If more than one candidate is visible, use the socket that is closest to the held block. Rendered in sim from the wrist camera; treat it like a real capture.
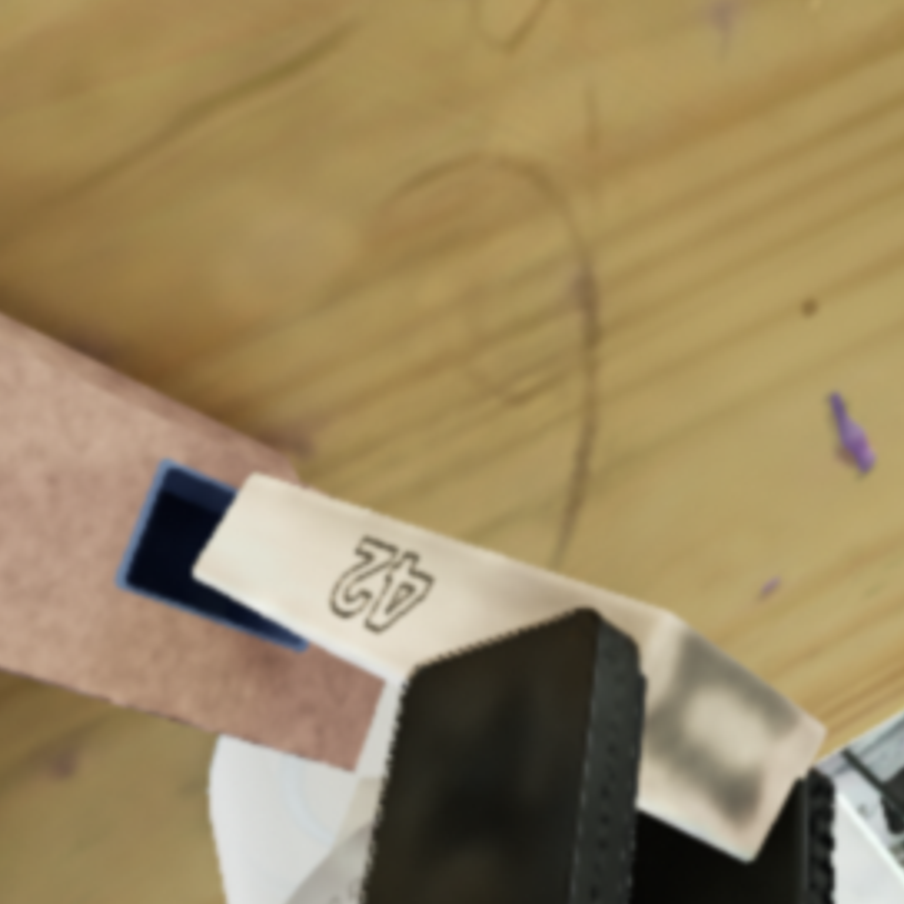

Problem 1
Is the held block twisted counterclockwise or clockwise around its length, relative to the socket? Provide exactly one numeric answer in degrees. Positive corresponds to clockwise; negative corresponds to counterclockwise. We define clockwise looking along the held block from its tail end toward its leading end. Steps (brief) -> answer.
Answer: Across its leading end, its midline runs from (271, 619) to (330, 520)
Matched to the socket, that would run from (277, 622) to (324, 516)
So it's rolled about 8° clockwise
Answer: 8

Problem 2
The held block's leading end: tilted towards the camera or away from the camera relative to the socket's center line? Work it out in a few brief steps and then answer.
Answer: If it were straight, the held block would be seen about 32° from end-on
It's seen about 30° from end-on
Its tail end leans 32 - 30 = 2° towards the camera, so its leading end points away from the camera
Answer: Away

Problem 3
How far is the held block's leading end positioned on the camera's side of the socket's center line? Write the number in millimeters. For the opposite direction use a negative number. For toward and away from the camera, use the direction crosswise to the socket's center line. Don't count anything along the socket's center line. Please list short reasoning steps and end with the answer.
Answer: Leading end at (301, 569), socket at (237, 559)
Gap along the axis ≈ 15.2 mm
Pushed straight in, it lands at (238, 559)
Its miss has a component of 1.3 px away from the camera
Scale that way ≈ 6.99 px/mm
Offset = 1.3 / 6.99 = 0.2 mm
Answer: -0.2

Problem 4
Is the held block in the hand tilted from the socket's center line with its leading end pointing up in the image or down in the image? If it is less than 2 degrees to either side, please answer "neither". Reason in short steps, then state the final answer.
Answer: Leading end at (301, 569)
50 mm back along its center line: (542, 672)
If it were straight, that would be at (575, 611)
The difference has a component of 65.4 px down in the image
At about 10.25 px/mm, that's 65.4 / 10.25 = 6.4 mm
Its tail end leans asin(6.4 / 50) = 7° that way, so its leading end points up in the image
Answer: Up

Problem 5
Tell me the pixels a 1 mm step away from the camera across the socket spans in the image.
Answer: 7.0

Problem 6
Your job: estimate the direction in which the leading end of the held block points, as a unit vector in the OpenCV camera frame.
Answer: [-0.67, -0.20, 0.72]

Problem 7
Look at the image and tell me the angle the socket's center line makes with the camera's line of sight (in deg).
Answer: 29

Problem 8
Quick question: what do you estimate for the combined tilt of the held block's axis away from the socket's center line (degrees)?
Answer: 8
